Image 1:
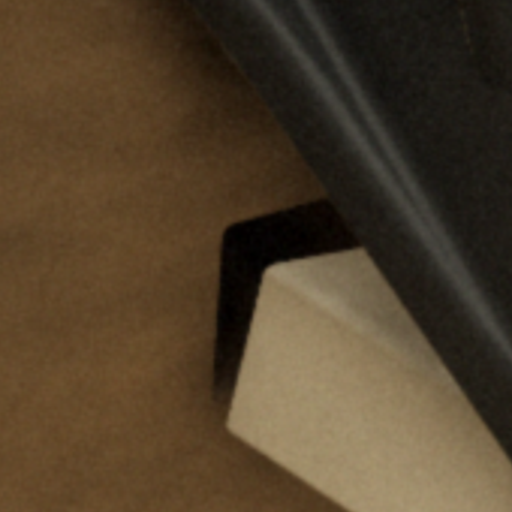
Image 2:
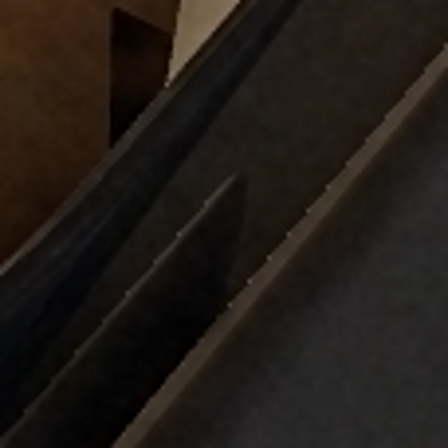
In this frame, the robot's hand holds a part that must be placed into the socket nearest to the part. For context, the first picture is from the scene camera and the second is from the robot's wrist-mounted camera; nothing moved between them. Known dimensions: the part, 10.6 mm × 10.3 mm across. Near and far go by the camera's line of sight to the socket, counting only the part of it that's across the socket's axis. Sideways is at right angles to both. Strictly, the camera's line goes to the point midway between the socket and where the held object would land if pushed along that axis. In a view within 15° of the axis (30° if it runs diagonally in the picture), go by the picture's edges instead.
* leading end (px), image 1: [330, 327]
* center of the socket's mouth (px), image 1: [319, 285]
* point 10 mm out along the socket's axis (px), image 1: [460, 373]
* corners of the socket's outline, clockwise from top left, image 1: [222, 226], [418, 172], [394, 332], [211, 407]
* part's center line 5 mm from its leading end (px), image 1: [400, 372]
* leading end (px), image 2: [247, 104]
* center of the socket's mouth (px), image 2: [202, 135]
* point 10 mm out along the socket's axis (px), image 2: [329, 25]
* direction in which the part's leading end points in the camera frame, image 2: [-0.68, 0.58, 0.43]
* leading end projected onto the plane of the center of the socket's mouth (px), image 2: [219, 128]
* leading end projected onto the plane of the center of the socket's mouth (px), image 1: [298, 307]

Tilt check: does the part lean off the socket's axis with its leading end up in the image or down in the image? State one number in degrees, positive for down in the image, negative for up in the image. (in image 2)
-1

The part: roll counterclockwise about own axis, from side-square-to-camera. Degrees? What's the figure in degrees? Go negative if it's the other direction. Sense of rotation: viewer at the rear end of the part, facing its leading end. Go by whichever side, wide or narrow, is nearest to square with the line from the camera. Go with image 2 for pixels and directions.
28

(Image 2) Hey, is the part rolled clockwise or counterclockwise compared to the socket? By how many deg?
clockwise, 8°

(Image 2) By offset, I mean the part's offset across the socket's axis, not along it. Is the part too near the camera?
No
